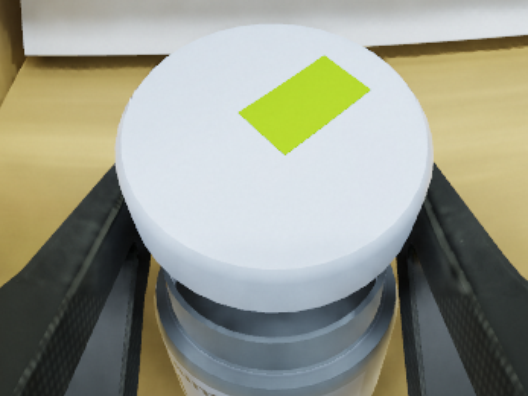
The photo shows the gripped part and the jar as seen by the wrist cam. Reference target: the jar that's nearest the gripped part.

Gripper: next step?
Tilt the gripped part's back end 12° away from the camera, pivoting on its leading end. Move the gripped part 0.7 mm toward the camera. Then push it straight on.
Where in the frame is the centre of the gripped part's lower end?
x=273, y=178
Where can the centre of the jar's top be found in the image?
x=274, y=245
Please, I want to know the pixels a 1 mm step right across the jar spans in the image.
5.6
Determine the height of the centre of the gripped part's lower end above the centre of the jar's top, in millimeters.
17.0 mm
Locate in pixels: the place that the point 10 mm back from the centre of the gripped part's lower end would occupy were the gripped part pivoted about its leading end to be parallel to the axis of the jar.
x=272, y=133
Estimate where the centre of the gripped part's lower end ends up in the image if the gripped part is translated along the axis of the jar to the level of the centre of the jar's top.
x=275, y=242
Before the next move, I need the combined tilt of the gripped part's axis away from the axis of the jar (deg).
12°
